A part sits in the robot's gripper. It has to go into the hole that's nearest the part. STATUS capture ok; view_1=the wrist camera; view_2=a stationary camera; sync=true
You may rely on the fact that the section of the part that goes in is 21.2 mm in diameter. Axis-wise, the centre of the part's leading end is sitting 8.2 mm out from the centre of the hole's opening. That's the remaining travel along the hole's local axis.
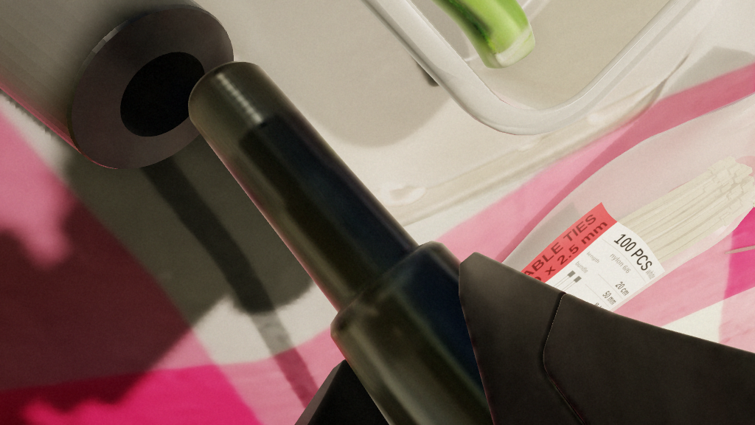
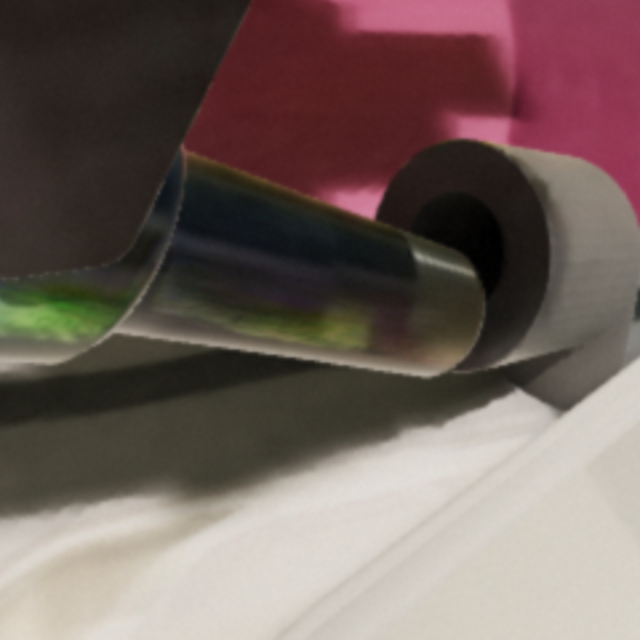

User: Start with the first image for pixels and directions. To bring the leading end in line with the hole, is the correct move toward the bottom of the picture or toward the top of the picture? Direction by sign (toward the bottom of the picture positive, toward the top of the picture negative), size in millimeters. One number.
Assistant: 9.0

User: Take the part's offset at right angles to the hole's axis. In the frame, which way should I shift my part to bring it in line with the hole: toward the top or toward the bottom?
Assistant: bottom

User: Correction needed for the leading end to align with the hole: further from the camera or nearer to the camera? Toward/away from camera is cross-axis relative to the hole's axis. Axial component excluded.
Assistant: Nearer

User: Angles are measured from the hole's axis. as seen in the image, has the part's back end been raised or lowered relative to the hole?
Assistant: it's been lowered.

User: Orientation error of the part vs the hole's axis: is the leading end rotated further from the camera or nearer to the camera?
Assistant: Further

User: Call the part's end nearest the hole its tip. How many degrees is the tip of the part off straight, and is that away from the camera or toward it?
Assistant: 8.3°, away from the camera

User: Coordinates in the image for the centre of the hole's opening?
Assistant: x=166, y=96

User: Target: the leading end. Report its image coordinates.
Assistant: x=227, y=95

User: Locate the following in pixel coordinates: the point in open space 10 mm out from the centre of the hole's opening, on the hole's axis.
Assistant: x=200, y=123

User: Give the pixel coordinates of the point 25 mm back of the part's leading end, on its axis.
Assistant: x=289, y=170

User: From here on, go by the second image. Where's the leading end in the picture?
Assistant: x=439, y=311

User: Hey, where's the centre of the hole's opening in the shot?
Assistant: x=452, y=252

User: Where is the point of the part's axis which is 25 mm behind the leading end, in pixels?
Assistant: x=327, y=282

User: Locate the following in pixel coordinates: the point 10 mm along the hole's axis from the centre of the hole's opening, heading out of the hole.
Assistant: x=417, y=253

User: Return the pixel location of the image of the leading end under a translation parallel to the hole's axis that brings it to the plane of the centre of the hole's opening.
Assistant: x=467, y=307

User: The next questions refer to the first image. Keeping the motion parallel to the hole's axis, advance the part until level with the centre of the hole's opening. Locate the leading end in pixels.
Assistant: x=201, y=74

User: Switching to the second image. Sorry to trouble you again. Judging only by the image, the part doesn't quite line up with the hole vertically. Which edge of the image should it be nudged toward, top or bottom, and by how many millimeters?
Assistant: Top, 9.8 mm

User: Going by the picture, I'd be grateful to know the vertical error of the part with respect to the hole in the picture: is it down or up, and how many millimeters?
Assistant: Down, 9.8 mm
